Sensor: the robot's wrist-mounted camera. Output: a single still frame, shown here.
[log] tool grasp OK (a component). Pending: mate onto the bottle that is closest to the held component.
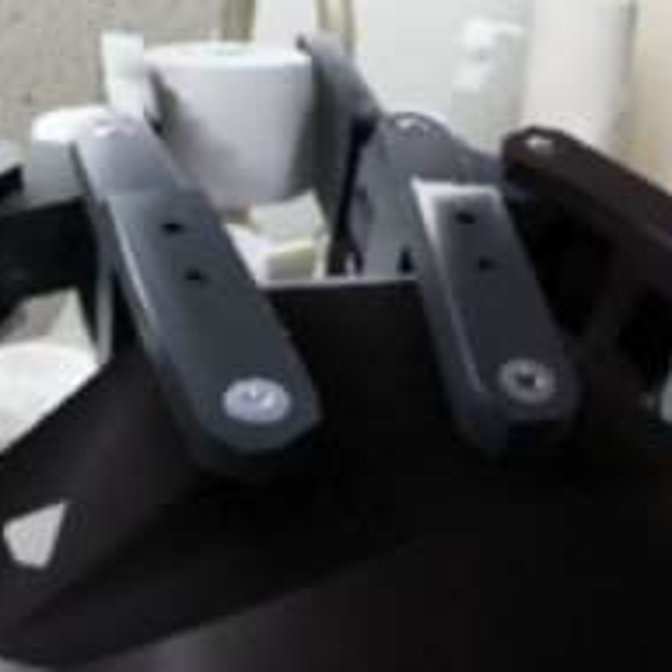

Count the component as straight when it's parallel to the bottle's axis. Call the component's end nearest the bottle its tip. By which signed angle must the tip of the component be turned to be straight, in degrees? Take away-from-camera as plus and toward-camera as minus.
+3°
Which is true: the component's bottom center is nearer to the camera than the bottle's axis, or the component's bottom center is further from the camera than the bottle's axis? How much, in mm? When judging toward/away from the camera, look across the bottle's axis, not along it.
nearer, 11.0 mm
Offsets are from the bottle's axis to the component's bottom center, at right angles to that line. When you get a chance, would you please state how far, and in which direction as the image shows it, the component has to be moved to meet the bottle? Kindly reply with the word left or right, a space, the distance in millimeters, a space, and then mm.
left 2.9 mm
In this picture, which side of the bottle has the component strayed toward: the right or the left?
It has strayed toward the right.
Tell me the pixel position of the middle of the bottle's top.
(203, 245)
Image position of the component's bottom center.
(223, 182)
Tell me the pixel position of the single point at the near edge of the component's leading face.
(222, 209)
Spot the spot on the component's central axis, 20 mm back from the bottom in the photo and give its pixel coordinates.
(227, 71)
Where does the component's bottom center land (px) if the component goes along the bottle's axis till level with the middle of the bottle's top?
(217, 269)
